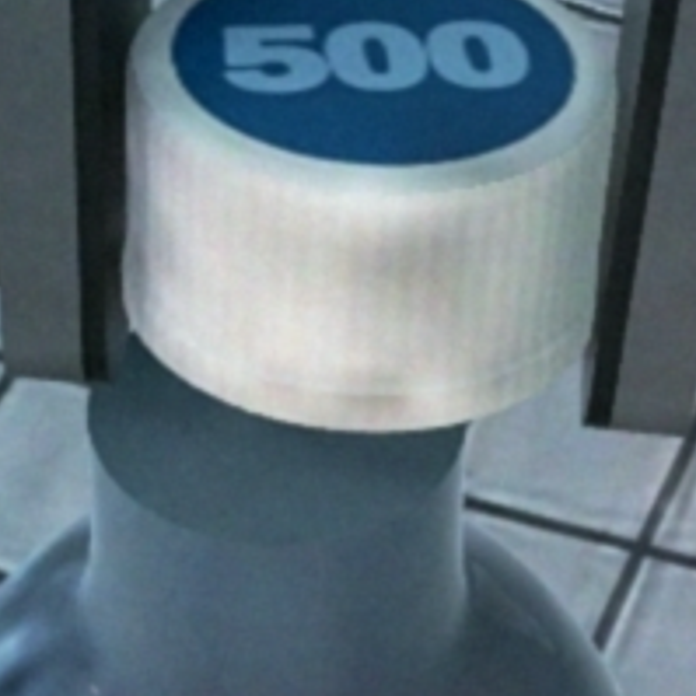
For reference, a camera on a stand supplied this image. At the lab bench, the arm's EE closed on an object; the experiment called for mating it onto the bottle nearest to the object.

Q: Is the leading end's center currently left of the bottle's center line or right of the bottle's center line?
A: right
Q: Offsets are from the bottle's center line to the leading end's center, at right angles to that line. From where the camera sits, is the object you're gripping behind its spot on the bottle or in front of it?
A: Behind
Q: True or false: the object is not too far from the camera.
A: False
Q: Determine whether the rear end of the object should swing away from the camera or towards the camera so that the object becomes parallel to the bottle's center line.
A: towards
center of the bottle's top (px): (277, 409)
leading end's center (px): (360, 287)
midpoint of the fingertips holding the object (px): (362, 249)
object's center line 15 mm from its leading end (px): (372, 85)
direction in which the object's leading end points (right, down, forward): [-0.06, 0.73, 0.68]
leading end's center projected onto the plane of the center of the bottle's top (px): (358, 359)
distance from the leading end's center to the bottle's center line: 7 mm
